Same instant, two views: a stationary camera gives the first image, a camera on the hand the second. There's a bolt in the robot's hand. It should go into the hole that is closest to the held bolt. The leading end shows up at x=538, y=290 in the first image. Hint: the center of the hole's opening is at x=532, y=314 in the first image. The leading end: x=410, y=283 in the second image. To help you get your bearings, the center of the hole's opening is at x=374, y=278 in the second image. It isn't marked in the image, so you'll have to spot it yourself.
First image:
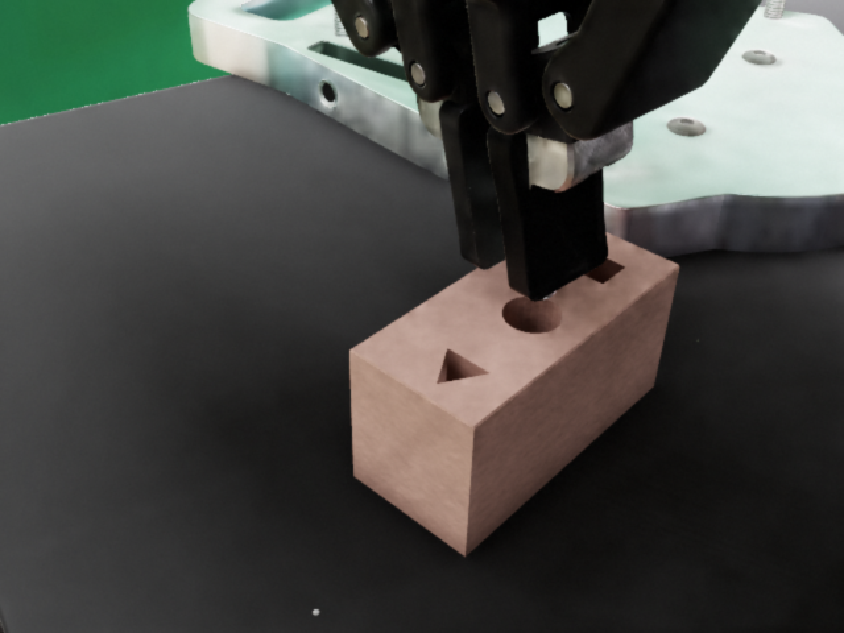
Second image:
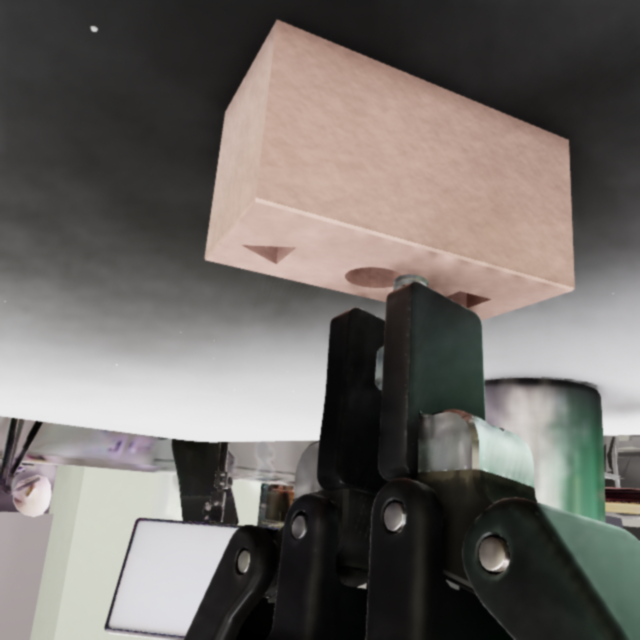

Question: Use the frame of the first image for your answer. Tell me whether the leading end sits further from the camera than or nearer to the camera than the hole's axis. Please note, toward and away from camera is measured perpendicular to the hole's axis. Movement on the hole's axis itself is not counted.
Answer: Further
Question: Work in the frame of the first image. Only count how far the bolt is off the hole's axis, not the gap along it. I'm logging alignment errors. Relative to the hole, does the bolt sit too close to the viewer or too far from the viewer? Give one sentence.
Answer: It sits too far from the viewer.
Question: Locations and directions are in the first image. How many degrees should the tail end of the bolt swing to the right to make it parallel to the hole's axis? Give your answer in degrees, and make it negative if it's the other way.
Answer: +9.6
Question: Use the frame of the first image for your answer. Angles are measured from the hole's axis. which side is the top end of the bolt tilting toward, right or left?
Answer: left
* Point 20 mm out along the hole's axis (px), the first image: x=541, y=235
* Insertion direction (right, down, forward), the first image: [-0.02, 0.79, 0.61]
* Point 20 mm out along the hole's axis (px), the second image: x=369, y=366
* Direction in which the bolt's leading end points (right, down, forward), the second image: [0.11, -0.90, 0.43]
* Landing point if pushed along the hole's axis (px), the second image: x=411, y=280
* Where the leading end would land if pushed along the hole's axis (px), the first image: x=538, y=292
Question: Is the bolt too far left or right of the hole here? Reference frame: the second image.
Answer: right
